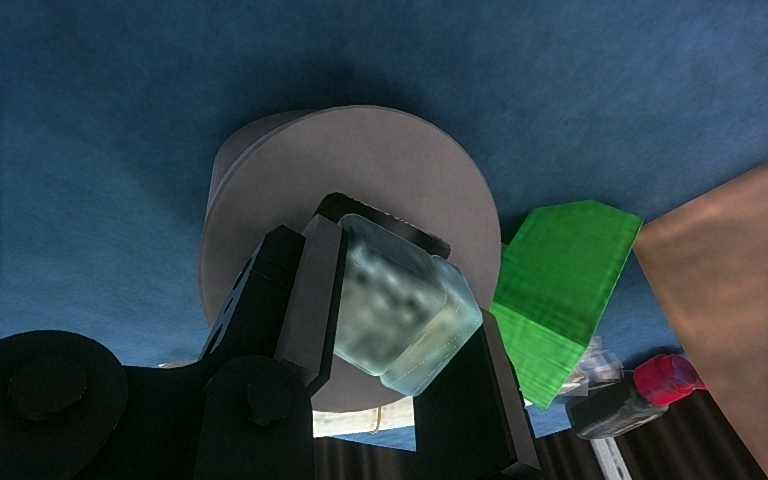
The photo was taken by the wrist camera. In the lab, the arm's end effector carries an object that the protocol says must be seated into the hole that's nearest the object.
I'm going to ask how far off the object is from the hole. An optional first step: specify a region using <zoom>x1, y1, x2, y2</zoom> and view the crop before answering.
<zoom>150, 90, 510, 450</zoom>
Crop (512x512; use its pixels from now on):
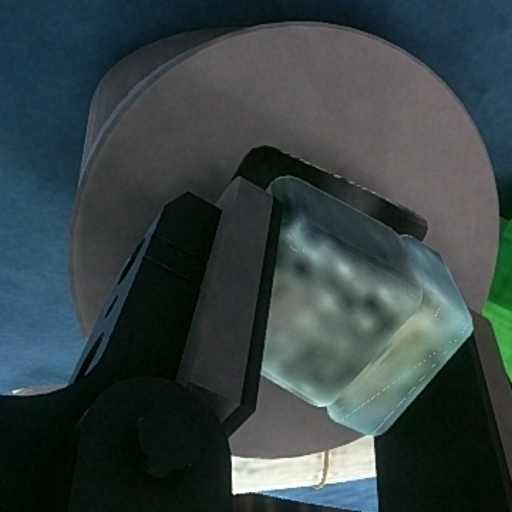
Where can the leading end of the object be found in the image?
(324, 264)
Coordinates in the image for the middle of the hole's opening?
(310, 254)
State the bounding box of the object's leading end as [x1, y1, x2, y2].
[214, 172, 437, 351]
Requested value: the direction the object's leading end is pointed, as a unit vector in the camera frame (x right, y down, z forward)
[-0.12, -0.41, 0.90]
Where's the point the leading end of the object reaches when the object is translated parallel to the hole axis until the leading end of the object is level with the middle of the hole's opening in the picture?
(311, 254)
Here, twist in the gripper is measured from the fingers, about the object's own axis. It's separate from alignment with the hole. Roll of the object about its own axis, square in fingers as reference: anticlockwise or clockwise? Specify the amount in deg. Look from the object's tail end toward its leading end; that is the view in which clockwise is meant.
clockwise, 1 degree
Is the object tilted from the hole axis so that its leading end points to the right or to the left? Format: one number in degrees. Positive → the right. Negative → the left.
12
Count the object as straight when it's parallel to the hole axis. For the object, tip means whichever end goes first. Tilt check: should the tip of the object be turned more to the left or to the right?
left
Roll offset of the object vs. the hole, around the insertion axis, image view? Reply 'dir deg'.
cw 3
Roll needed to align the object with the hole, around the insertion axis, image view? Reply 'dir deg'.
ccw 3
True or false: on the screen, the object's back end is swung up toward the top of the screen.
False
